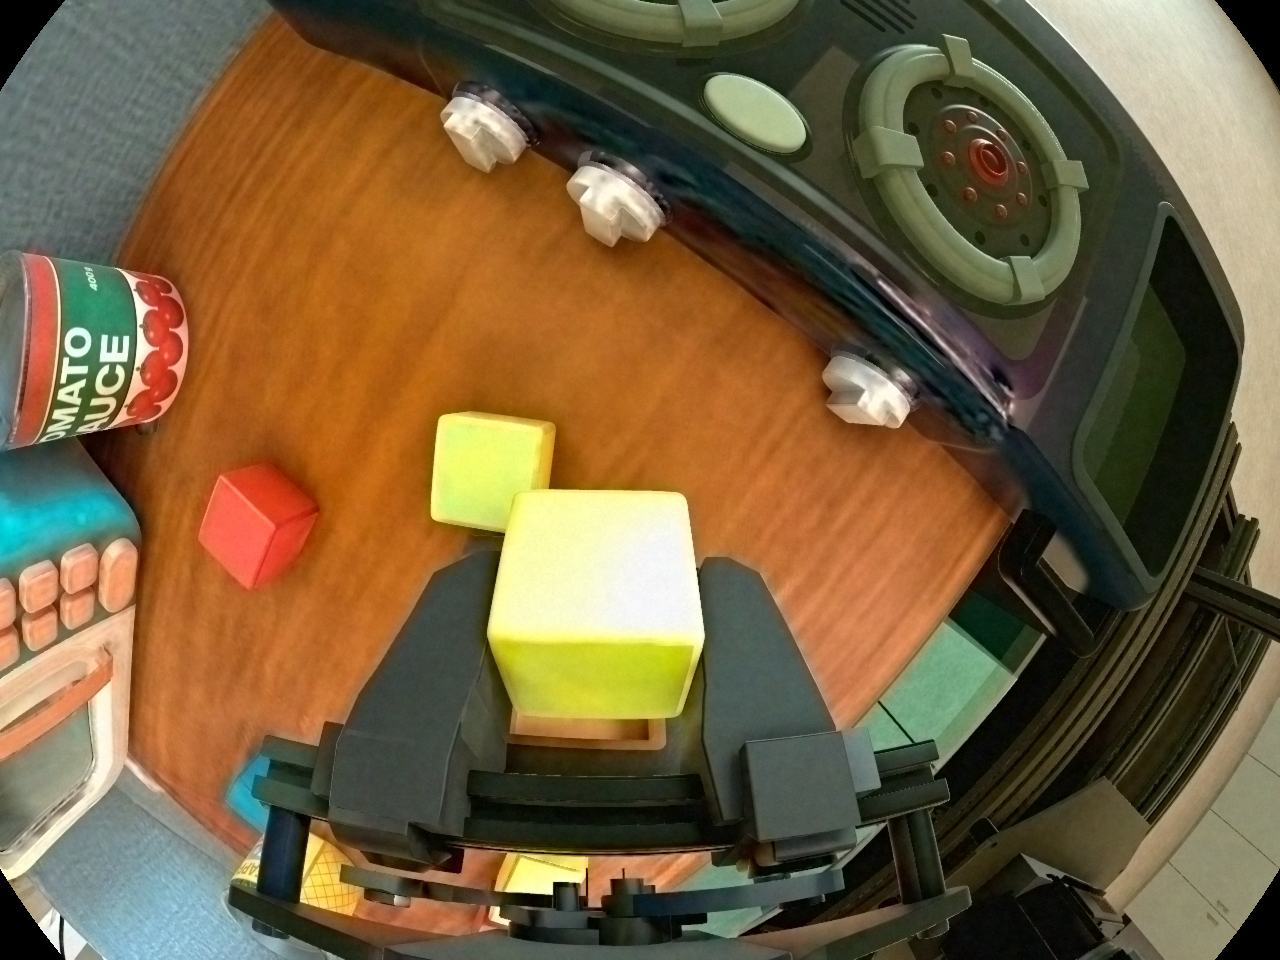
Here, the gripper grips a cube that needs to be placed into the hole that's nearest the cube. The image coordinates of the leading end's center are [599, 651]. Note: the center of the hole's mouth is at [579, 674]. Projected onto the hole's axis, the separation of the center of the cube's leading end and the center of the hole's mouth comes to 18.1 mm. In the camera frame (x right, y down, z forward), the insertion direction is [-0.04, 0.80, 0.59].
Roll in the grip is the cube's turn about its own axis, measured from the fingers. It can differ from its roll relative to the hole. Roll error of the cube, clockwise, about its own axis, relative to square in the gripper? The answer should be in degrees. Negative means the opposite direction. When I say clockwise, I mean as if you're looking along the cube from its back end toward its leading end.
+0.6
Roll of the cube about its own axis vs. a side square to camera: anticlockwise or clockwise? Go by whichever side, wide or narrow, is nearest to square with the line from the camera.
clockwise
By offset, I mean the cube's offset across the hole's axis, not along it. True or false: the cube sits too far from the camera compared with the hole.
False
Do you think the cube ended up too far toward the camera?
Yes
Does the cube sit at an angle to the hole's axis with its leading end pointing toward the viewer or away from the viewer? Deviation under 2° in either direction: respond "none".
away
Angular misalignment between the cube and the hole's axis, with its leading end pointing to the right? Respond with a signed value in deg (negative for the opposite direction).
+0.7
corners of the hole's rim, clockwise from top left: [517, 615], [650, 620], [654, 740], [497, 732]
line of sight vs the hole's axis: 32.0°
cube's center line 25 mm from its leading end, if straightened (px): [597, 560]
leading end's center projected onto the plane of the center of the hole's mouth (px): [600, 696]
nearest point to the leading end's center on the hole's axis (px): [575, 626]
